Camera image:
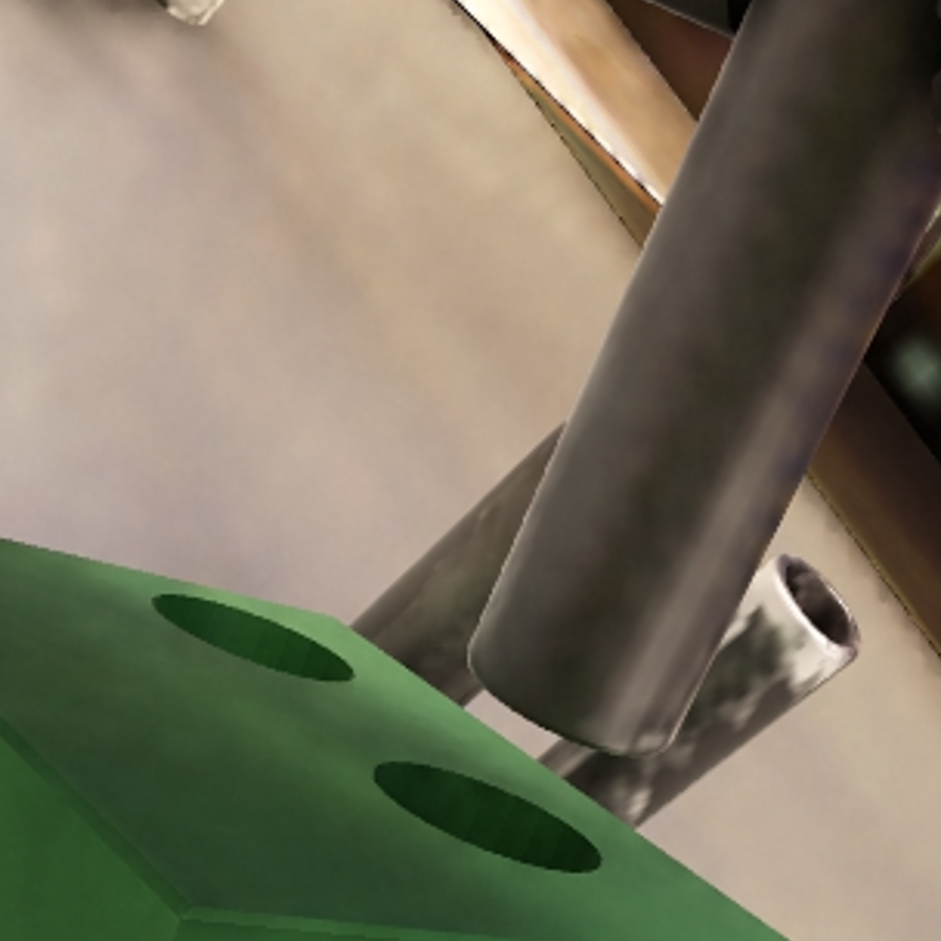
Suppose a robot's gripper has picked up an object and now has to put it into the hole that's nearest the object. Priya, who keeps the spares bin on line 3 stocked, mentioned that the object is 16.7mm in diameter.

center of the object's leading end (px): [566, 703]
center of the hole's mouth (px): [488, 815]
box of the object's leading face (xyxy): [462, 647, 667, 762]
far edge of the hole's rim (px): [500, 788]
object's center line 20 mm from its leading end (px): [680, 459]
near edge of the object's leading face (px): [551, 738]
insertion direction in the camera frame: [-0.38, 0.88, 0.28]
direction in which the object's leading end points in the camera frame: [-0.40, 0.82, 0.41]
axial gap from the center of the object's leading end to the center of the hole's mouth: 10.2 mm
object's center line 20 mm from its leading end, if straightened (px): [671, 450]
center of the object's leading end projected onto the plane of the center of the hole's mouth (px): [515, 824]
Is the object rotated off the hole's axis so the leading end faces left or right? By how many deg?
left, 2°
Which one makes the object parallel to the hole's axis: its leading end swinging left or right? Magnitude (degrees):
right, 2°
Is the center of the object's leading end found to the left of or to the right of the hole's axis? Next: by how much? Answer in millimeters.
right, 2.2 mm
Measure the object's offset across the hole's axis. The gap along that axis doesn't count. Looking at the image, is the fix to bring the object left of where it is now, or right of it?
The fix is to bring it left.
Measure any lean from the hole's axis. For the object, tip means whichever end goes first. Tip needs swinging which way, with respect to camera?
Toward the camera.
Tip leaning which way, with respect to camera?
Away from the camera.
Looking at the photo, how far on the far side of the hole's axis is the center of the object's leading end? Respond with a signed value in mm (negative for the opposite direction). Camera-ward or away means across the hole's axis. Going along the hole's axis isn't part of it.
0.6
